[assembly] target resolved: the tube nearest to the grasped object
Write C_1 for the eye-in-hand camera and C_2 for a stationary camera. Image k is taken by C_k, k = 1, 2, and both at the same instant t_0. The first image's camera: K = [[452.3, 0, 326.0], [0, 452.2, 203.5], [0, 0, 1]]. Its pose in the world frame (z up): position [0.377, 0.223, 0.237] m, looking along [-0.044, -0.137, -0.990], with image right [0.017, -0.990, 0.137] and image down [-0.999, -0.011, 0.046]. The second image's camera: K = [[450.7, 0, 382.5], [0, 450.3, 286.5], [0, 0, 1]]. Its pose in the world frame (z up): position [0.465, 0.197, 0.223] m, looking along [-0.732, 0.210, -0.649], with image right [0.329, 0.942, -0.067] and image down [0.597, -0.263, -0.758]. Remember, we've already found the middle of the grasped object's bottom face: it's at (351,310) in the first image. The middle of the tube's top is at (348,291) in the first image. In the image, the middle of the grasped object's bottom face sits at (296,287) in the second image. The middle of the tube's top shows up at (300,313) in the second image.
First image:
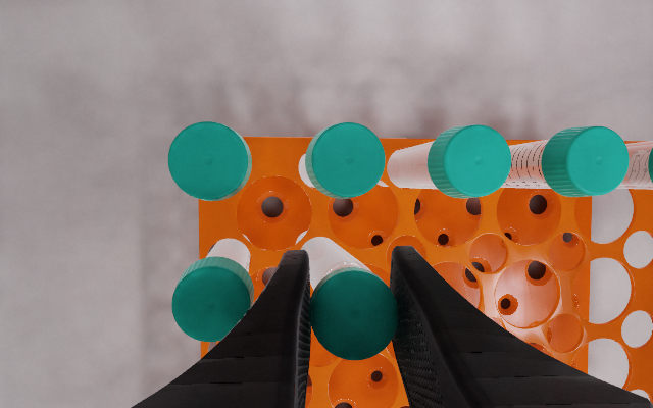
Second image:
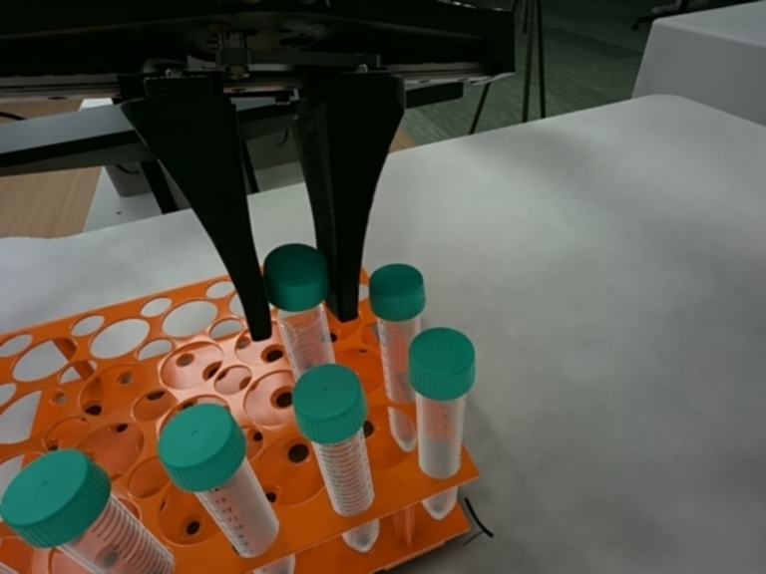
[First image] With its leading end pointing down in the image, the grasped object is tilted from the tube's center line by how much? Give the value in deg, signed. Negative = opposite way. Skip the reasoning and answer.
11

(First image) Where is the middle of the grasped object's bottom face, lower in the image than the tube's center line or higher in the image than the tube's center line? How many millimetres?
lower, 3 mm

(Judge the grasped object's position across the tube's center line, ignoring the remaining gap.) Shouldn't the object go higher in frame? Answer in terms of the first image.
Yes

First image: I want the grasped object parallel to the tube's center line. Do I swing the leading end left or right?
left

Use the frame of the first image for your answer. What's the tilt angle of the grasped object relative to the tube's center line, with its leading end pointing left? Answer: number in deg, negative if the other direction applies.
-8

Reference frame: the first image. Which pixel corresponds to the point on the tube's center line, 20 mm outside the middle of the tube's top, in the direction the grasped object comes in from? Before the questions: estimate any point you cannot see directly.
(364,312)

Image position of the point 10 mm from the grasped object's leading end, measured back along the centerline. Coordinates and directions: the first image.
(354,314)

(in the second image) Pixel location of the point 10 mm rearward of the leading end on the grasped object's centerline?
(295,266)

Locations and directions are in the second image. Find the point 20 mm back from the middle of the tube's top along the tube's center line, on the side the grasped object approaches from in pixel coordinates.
(288,267)

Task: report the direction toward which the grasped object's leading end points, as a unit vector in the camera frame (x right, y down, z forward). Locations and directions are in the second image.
[-0.12, 0.66, 0.74]

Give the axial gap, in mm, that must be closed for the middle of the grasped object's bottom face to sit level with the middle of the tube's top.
9 mm

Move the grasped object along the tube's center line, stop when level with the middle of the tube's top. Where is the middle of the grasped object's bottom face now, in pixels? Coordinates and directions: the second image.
(301,308)

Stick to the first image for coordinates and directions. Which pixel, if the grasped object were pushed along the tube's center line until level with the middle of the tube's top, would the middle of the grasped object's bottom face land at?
(345,300)

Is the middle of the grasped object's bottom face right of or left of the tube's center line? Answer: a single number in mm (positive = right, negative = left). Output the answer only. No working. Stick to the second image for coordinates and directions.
1

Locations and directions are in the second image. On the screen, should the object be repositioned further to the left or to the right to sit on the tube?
It should be repositioned further to the left.
